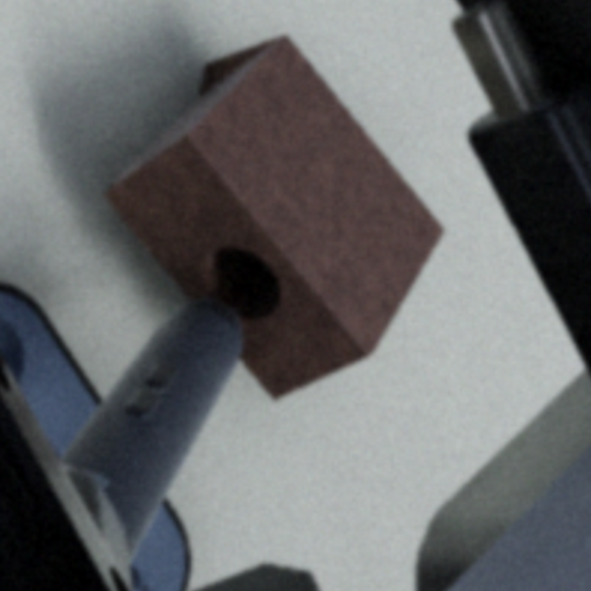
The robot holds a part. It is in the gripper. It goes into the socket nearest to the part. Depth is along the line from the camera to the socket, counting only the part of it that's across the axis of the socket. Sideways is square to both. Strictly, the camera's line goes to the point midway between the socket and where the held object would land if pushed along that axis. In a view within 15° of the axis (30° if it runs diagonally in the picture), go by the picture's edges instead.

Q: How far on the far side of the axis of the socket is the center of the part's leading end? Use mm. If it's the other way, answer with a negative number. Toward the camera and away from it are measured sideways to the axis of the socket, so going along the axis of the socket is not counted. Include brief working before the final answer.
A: Leading end at [226, 300], socket at [241, 284]
Gap along the axis ≈ 1.9 mm
Pushed straight in, it lands at [230, 295]
Its miss has a component of 15.7 px farther from the camera
Scale that way ≈ 3.5 px/mm
Offset = 15.7 / 3.5 = 4.5 mm
Answer: 4.5
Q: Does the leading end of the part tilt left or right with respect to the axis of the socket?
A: Left
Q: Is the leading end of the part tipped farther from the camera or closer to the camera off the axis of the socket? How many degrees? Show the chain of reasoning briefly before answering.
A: If it were straight, the part would be seen about 45° from end-on
It's seen about 24° from end-on
Its tail end leans 45 - 24 = 21° closer to the camera, so its leading end points farther from the camera
Answer: 21° farther
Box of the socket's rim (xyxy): [202, 247, 280, 319]
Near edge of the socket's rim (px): [260, 258]
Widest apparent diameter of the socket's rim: 86 px
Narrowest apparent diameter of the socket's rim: 62 px
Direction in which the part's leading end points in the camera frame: [0.25, -0.21, 0.95]
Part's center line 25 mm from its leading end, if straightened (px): [169, 374]
